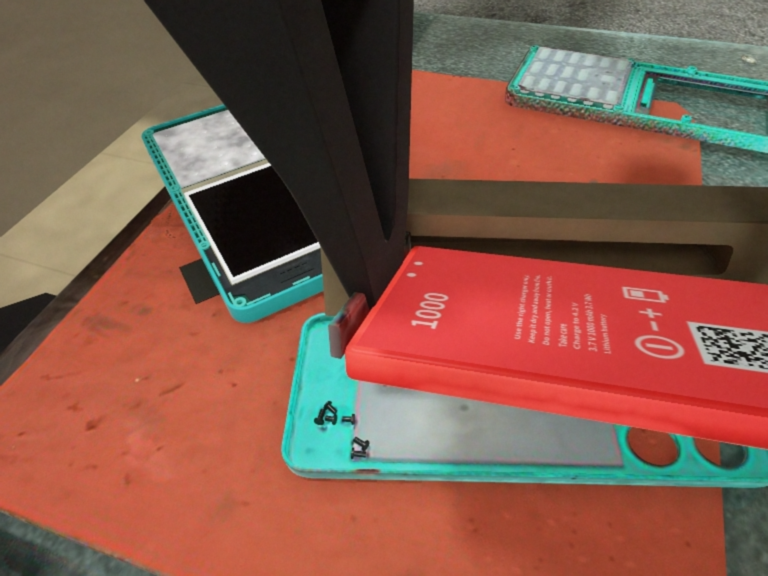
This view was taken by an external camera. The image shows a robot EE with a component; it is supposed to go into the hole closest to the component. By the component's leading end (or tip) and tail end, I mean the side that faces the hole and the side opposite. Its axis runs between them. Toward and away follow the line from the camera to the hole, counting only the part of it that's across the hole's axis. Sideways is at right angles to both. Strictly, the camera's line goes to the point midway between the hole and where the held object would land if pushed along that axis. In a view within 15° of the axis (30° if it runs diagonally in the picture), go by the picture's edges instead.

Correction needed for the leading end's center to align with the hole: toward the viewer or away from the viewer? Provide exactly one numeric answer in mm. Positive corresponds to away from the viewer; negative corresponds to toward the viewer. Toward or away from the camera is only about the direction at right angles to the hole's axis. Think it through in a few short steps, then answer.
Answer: Leading end at [570, 272], hole at [558, 260]
Gap along the axis ≈ 9.5 mm
Pushed straight in, it lands at [560, 248]
Its miss has a component of 10.4 px toward the viewer
Scale that way ≈ 3.94 px/mm
Offset = 10.4 / 3.94 = 2.6 mm
Answer: +2.6

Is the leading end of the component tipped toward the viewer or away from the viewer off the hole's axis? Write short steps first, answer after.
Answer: Leading end at [570, 272]
30 mm back along its center line: [574, 351]
If it were straight, that would be at [615, 378]
The difference has a component of 33.4 px toward the viewer
At about 4.91 px/mm, that's 33.4 / 4.91 = 6.8 mm
Its tail end leans asin(6.8 / 30) = 13° that way, so its leading end points away from the viewer
Answer: Away

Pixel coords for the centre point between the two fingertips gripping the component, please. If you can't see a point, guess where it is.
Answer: [578, 335]

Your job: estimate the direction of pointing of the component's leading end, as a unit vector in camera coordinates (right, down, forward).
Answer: [0.27, -0.42, 0.87]
